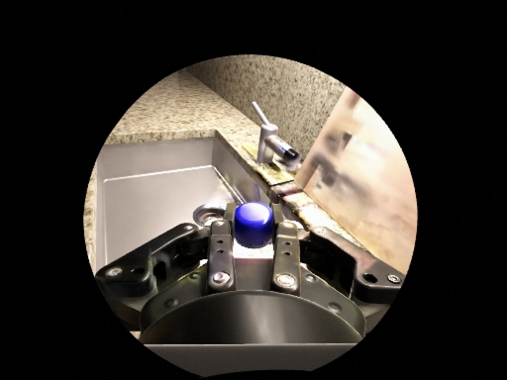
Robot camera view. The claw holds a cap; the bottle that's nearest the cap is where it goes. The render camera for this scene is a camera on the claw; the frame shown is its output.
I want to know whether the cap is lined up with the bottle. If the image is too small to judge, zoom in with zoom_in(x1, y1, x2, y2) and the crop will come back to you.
zoom_in(210, 180, 310, 280)
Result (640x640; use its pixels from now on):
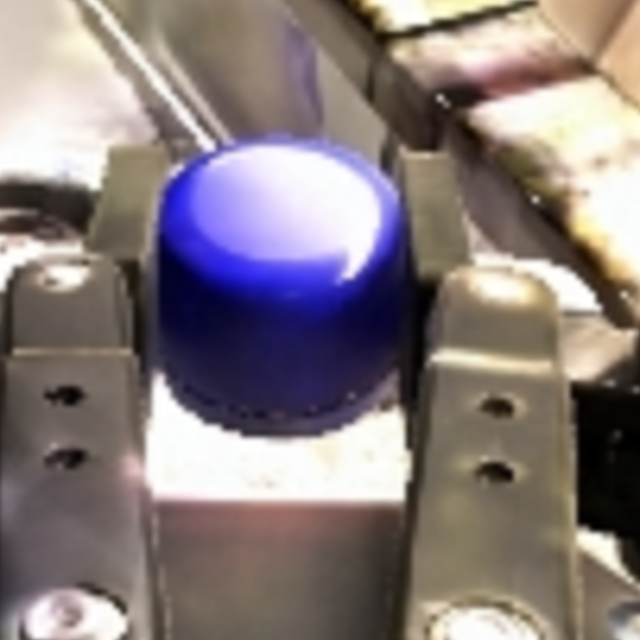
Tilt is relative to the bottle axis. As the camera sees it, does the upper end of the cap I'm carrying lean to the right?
No
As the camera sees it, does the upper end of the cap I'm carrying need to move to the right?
Yes
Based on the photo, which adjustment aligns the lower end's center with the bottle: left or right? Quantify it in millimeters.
1.5 mm left
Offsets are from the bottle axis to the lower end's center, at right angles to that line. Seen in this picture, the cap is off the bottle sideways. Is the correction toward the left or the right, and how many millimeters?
Toward the left, 1.5 mm
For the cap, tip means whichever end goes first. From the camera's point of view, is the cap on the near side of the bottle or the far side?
The far side.
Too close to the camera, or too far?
Too far.
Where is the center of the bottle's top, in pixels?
[253, 436]
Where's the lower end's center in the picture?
[279, 349]
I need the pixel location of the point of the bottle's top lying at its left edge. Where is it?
[154, 418]
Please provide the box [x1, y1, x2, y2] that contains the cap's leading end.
[156, 266, 402, 443]
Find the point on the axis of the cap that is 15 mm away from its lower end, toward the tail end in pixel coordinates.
[278, 257]
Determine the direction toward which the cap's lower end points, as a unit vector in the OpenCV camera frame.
[0.01, 0.83, 0.56]
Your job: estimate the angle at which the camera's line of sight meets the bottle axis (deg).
41.6
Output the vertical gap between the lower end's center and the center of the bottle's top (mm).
11.5
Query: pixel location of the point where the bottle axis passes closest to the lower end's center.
[263, 372]
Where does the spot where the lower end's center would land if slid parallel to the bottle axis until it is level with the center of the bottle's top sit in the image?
[268, 412]
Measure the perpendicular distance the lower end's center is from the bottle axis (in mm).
4.7
